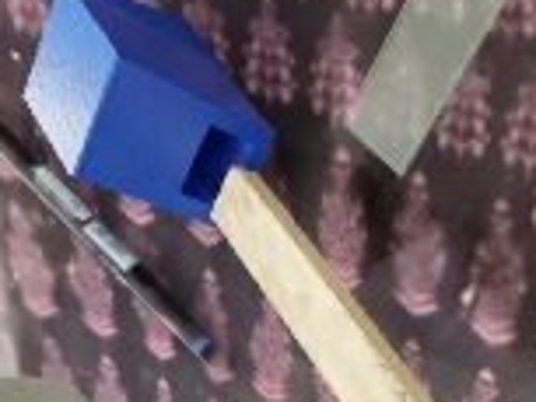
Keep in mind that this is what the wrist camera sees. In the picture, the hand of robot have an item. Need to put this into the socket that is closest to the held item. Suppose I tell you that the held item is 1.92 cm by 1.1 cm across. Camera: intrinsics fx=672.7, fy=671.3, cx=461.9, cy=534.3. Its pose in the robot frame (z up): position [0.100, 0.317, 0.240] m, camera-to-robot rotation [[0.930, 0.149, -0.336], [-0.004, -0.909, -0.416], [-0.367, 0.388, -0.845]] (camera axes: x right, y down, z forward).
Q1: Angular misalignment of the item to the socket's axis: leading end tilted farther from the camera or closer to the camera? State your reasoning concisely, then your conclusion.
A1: If it were straight, the item would be seen about 39° from end-on
It's seen about 38° from end-on
Its rear end leans 39 - 38 = 1° closer to the camera, so its leading end points farther from the camera
=> farther
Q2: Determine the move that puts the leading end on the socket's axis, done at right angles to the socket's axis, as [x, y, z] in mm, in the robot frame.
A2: [0.9, 6.0, 7.2]
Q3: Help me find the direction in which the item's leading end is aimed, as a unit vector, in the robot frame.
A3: [-0.74, 0.54, -0.40]
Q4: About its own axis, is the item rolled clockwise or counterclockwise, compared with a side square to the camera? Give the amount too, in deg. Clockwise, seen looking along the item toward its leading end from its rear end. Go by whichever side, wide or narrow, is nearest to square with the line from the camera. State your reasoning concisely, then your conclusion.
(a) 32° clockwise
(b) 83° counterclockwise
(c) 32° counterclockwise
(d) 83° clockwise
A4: Across its leading end, its midline runs from (223, 220) to (245, 169)
Square to the camera, that would run from (212, 212) to (256, 178)
So it's rolled about 32° counterclockwise
=> c
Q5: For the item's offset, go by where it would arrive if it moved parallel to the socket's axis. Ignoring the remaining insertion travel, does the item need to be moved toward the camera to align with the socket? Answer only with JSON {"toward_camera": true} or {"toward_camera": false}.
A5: {"toward_camera": true}
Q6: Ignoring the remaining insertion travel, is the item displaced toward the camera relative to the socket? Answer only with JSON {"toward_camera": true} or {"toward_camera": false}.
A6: {"toward_camera": false}
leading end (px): (234, 195)
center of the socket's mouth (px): (216, 169)
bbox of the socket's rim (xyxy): [178, 124, 253, 209]
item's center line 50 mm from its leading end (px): (301, 287)
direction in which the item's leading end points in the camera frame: [-0.54, -0.76, 0.36]
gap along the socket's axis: 2.9 mm
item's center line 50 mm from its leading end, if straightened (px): (302, 290)
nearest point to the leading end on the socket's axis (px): (219, 174)
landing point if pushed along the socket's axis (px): (230, 190)
